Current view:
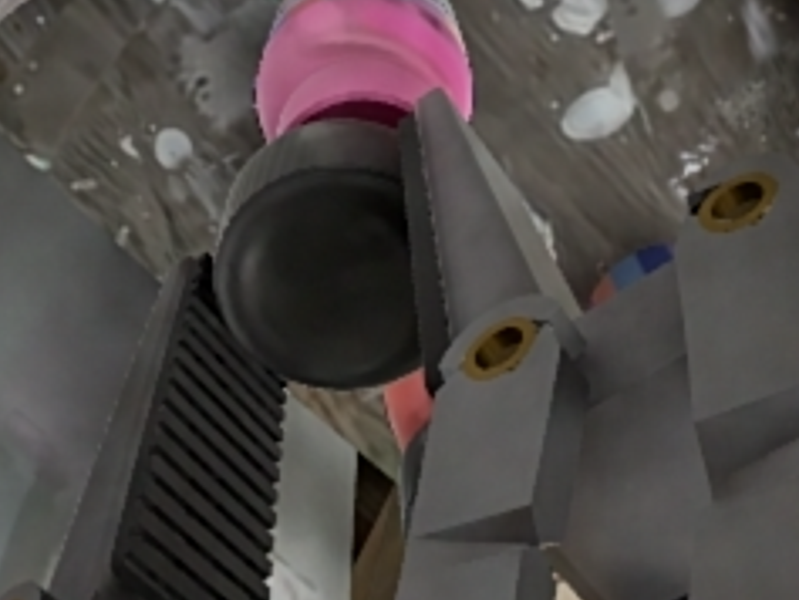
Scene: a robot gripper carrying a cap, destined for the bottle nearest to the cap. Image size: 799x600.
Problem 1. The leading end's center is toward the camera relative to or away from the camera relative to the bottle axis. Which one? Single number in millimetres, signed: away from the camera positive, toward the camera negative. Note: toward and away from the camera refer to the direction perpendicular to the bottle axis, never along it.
6.5
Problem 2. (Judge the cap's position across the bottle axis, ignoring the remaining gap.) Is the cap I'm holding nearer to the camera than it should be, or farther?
It's farther than it should be.
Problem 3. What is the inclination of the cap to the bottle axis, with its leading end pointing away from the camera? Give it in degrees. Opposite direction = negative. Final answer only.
-1
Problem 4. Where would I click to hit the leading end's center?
(344, 230)
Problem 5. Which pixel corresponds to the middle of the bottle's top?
(363, 180)
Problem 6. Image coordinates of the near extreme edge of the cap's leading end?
(347, 117)
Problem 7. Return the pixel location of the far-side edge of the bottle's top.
(359, 265)
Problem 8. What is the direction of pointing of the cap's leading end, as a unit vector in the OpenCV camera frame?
[-0.04, -0.46, 0.89]
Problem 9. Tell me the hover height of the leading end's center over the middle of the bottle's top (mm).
3.6
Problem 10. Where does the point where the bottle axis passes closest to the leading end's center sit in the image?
(362, 190)
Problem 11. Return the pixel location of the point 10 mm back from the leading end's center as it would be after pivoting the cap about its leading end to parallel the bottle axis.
(342, 262)
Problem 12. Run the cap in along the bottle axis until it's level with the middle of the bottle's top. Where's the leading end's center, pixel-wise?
(344, 219)
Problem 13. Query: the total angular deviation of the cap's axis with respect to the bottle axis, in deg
1
